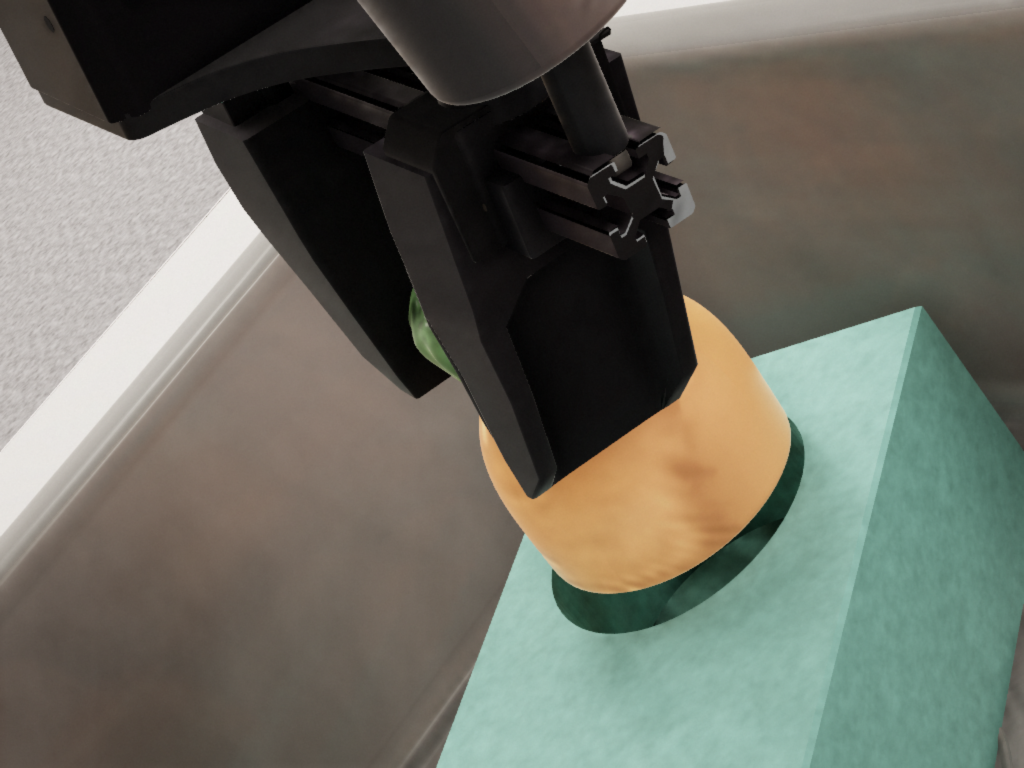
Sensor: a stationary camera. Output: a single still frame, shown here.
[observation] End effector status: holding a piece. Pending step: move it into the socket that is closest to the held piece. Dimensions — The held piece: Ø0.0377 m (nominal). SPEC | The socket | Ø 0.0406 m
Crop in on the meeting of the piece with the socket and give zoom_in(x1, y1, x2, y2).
zoom_in(430, 278, 920, 768)
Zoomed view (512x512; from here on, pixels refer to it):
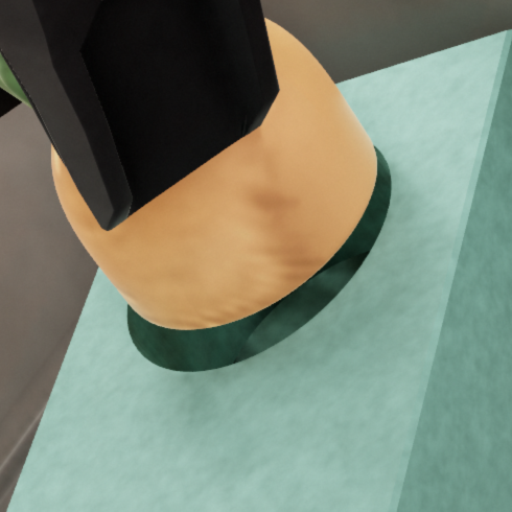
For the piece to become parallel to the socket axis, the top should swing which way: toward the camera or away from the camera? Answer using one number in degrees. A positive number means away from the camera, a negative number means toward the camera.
1
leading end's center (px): x=247, y=222
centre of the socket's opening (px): x=255, y=249
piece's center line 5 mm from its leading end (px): x=228, y=195
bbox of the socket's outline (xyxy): [126, 133, 390, 371]
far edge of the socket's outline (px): x=205, y=186
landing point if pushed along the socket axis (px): x=268, y=247
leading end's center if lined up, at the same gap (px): x=235, y=224
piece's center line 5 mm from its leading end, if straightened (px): x=226, y=196
